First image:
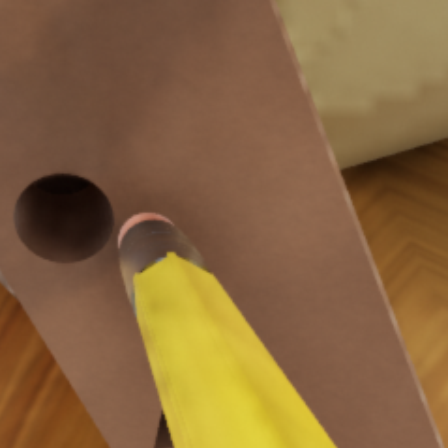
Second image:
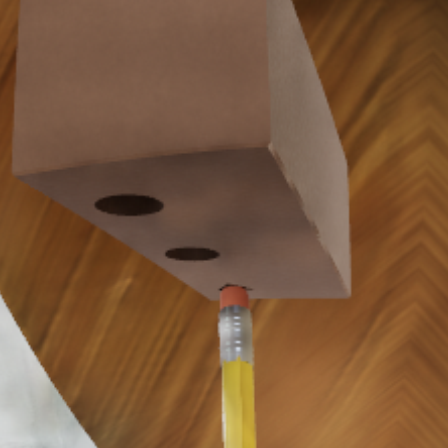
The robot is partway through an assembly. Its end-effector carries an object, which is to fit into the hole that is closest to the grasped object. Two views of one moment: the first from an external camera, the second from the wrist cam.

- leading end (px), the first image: (148,241)
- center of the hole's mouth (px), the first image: (62,220)
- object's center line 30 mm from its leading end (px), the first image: (201,355)
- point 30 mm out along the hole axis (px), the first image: (68,383)
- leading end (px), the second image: (234,291)
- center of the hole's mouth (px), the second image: (192,254)
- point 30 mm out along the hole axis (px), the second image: (191,381)
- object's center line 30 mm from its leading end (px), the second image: (238,414)
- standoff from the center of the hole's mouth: 8.9 mm
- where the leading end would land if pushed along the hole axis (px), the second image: (233,254)
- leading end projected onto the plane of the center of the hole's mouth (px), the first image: (138,204)
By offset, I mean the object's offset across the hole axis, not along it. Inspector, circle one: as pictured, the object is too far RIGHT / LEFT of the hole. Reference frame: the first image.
Right
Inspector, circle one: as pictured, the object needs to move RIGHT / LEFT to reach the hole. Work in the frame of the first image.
Left
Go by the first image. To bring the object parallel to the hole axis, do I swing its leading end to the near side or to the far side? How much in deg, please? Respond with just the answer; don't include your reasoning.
near side, 16.2 degrees
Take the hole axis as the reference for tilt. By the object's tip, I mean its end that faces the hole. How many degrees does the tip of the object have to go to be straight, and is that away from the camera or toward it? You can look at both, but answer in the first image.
16.2°, toward the camera
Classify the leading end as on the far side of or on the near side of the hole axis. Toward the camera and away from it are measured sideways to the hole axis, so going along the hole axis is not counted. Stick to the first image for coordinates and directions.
near side
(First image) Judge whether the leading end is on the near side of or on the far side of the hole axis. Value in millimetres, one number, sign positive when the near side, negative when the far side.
0.9
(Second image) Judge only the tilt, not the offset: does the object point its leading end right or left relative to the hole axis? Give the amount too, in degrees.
left, 1.6 degrees
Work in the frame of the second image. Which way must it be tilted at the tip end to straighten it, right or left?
right
